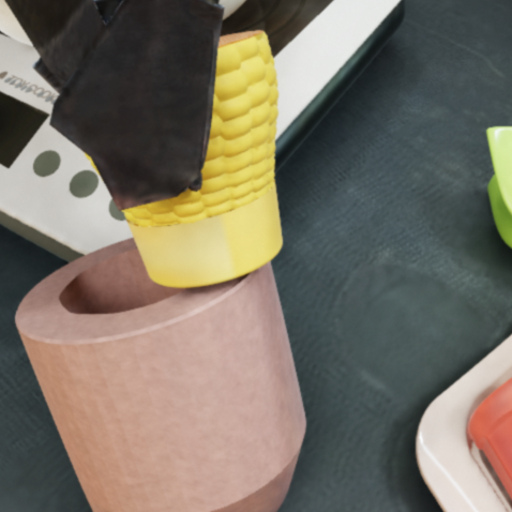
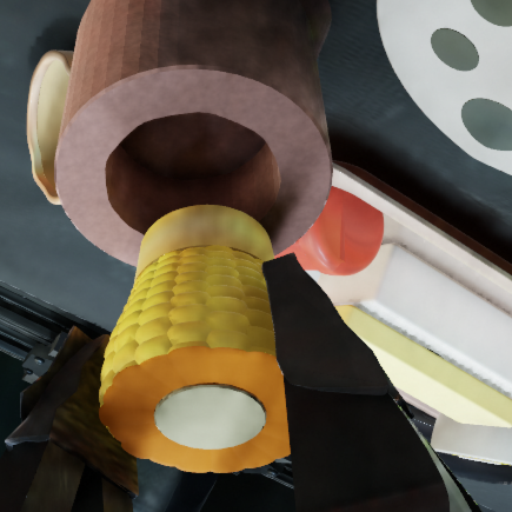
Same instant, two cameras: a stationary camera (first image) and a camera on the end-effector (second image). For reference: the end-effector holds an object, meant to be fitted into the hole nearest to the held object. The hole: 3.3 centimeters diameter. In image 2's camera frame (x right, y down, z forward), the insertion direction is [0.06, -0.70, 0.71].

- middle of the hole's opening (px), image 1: [138, 275]
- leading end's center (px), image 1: [215, 258]
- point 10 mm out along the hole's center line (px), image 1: [123, 228]
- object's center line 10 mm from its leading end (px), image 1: [203, 209]
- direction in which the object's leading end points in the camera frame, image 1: [0.28, 0.92, 0.27]
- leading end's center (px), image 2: [205, 250]
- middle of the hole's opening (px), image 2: [191, 183]
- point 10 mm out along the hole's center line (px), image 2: [191, 220]
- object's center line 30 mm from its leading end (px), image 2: [208, 372]
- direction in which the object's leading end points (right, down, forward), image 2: [0.05, -0.70, 0.71]
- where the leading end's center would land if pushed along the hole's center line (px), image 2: [205, 246]
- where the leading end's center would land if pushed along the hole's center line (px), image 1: [217, 264]
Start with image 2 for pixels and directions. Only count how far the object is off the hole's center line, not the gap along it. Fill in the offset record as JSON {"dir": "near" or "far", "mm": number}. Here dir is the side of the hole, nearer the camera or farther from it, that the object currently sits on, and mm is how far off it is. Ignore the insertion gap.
{"dir": "far", "mm": 16.6}
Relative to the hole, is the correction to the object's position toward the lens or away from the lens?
Toward the lens
